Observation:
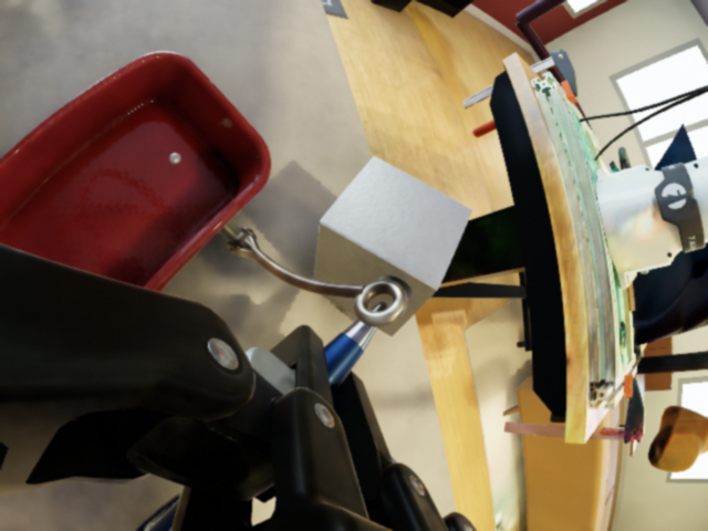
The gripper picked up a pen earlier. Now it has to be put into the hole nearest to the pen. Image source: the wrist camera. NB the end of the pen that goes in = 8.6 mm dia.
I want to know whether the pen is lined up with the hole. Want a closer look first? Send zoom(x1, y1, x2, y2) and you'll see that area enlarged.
zoom(280, 220, 470, 410)
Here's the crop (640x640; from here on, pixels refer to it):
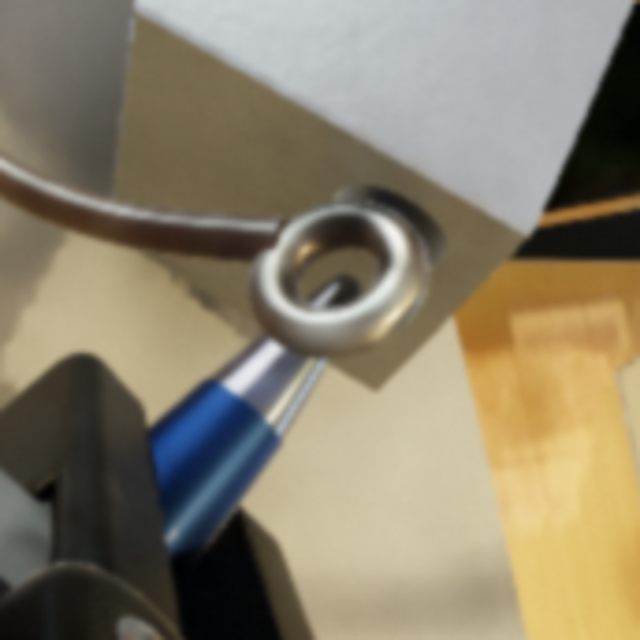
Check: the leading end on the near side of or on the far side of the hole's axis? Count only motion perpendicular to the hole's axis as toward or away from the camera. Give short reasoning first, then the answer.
Leading end at (352, 282), hole at (390, 226)
Gap along the axis ≈ 2.4 mm
Pushed straight in, it lands at (364, 261)
Its miss has a component of 43.1 px to the far side
Scale that way ≈ 5.48 px/mm
Offset = 43.1 / 5.48 = 7.9 mm
Answer: far side
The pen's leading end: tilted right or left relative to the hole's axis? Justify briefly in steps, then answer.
Leading end at (352, 282)
20 mm back along its center line: (204, 456)
If it were straight, that would be at (239, 477)
The difference has a component of 41.2 px left
At about 12.38 px/mm, that's 41.2 / 12.38 = 3.3 mm
Its back end leans asin(3.3 / 20) = 9° that way, so its leading end points right
Answer: right
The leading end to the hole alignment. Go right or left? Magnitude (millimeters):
right, 0.4 mm
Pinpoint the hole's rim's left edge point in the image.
(335, 195)
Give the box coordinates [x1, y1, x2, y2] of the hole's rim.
[334, 184, 447, 265]
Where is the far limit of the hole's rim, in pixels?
(375, 251)
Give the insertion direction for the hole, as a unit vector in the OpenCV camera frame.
[0.49, -0.73, 0.47]
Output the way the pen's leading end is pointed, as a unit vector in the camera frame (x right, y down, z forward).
[0.63, -0.67, 0.39]
